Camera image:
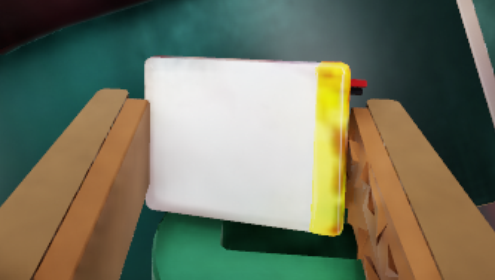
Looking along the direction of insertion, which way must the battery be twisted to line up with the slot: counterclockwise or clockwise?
counterclockwise
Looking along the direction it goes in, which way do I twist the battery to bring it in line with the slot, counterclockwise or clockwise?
Twist it 12° counterclockwise.
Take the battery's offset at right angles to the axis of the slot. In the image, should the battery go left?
No
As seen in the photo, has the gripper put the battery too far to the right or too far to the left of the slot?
It has put it too far to the left.
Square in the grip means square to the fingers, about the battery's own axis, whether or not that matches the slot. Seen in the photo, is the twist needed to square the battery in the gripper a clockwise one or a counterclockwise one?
It's a counterclockwise twist.
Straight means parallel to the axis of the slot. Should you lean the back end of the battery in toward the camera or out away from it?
toward
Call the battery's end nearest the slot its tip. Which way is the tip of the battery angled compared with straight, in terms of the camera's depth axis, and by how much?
Toward the camera, 12°
